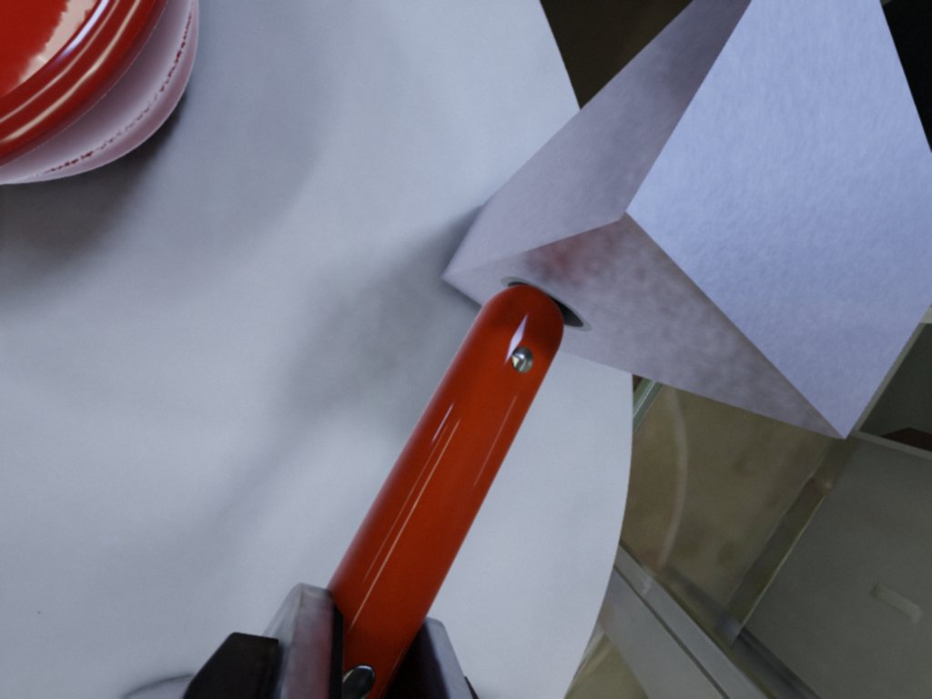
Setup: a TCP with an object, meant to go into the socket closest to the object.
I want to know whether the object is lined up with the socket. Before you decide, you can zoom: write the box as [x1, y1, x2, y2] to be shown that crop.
[210, 10, 750, 550]
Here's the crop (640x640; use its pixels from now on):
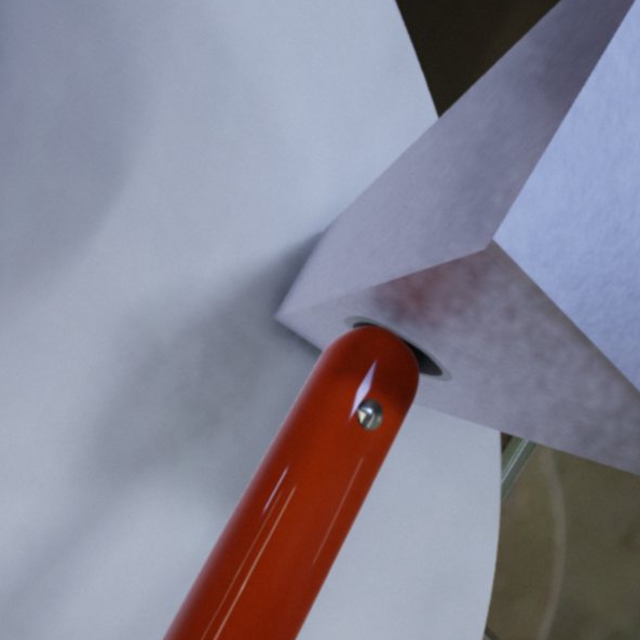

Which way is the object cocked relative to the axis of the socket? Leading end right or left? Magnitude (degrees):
Left, 3°

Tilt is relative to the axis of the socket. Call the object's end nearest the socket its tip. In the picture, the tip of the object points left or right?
left

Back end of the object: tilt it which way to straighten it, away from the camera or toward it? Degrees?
Away from the camera, 17°

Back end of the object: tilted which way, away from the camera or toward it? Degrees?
Toward the camera, 17°

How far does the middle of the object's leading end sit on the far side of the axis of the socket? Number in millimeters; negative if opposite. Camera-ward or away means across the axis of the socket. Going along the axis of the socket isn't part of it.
-16.4

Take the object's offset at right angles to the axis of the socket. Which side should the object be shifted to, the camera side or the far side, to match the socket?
The far side, 16.4 mm.
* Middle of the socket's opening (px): (396,350)
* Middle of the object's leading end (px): (387,339)
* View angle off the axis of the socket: 75°
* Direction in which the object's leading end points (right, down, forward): [0.49, -0.83, 0.27]
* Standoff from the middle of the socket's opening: 3.3 mm
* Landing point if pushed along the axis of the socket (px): (396,323)
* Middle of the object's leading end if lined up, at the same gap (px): (389,362)
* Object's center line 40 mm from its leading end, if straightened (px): (277,524)
